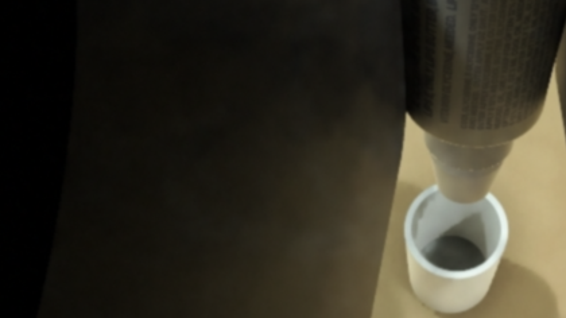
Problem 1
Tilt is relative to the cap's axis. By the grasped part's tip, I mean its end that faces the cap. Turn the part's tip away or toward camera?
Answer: away

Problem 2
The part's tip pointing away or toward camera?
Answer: toward

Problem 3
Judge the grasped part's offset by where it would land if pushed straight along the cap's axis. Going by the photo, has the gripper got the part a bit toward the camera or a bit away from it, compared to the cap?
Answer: A bit toward the camera, 2 mm.

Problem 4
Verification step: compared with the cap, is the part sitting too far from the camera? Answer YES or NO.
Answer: NO

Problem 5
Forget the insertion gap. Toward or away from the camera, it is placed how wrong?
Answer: Too much toward the camera
